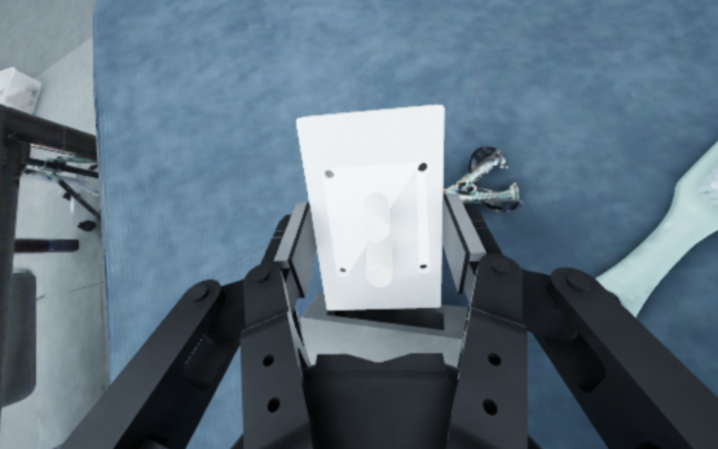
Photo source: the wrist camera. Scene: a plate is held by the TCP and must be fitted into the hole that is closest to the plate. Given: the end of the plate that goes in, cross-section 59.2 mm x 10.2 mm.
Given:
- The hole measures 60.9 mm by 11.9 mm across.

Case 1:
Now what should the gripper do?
Swing the plate's back end 5.7° away from the viewer, pivoting on its leading end. Roll it 11.8° clockwise, as seen from its back end. Shift the plate 4 mm toward the viewer. Then push it straight in.
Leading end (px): (382, 302)
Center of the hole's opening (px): (383, 314)
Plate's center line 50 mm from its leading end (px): (376, 217)
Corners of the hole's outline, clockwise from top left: (333, 300), (443, 313), (444, 330), (325, 314)
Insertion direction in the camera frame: [0.08, 0.97, 0.24]
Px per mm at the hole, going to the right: 1.9
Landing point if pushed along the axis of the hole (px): (383, 309)
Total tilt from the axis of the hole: 5.7°
